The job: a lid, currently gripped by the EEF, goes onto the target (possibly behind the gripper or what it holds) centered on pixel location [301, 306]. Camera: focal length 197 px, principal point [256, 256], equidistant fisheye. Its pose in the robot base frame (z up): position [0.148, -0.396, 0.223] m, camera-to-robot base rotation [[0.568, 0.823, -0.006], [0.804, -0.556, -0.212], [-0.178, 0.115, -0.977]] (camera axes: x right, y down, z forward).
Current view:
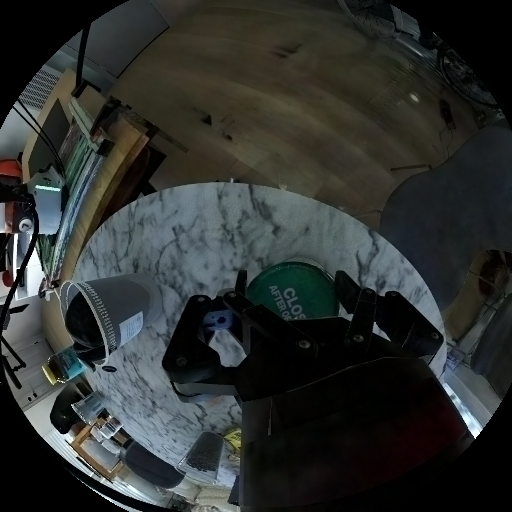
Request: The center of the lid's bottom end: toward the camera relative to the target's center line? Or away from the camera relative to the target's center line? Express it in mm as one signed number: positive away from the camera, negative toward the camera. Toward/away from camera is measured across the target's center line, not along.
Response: -5.7
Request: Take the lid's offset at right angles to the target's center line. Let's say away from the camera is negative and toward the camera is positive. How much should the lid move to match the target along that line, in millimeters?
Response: -5.7 mm
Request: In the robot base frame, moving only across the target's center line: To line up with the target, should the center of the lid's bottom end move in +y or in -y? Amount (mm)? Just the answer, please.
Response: +y, 6.2 mm
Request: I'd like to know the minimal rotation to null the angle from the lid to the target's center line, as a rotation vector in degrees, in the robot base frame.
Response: [11, -4, 0]
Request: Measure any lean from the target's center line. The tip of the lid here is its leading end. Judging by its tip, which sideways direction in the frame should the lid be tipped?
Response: Right
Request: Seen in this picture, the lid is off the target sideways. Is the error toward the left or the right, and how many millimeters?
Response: Toward the left, 10.3 mm
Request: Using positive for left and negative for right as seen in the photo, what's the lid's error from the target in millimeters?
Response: +10.3 mm
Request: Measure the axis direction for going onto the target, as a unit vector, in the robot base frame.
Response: [0.00, 0.00, -1.00]
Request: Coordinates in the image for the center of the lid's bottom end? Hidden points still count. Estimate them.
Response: [290, 310]
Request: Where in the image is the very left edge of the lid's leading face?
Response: [241, 315]
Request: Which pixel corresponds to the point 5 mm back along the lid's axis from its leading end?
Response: [291, 312]
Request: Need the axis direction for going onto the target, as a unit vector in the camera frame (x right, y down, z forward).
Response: [0.18, -0.12, 0.98]
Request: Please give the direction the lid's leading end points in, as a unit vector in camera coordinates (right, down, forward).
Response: [-0.01, -0.06, 1.00]
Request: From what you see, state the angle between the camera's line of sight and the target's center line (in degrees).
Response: 21°
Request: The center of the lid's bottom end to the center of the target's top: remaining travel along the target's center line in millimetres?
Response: Can't tell exactly from this far: probably 17 to 38 mm. A closer look would help.
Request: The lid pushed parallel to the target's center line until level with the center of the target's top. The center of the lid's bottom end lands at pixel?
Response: [291, 301]
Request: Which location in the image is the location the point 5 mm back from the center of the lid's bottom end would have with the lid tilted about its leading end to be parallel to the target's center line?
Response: [290, 312]
